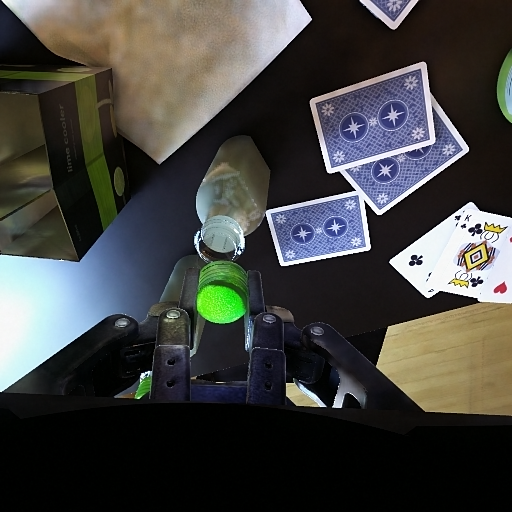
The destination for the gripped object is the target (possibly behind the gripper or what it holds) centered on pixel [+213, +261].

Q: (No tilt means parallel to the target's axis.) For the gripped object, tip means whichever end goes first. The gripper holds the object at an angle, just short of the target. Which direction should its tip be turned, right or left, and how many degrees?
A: Right, 6 degrees
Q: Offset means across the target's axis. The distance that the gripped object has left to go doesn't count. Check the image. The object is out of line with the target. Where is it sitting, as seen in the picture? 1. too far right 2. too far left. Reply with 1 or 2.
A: 1
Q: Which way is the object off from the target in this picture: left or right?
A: right
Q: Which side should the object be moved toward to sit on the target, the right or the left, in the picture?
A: left
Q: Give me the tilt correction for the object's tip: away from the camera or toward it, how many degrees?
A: Toward the camera, 4°
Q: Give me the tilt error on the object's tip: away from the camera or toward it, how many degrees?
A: Away from the camera, 4°
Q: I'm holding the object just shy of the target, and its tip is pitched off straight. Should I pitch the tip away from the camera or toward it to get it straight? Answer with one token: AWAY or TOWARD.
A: TOWARD
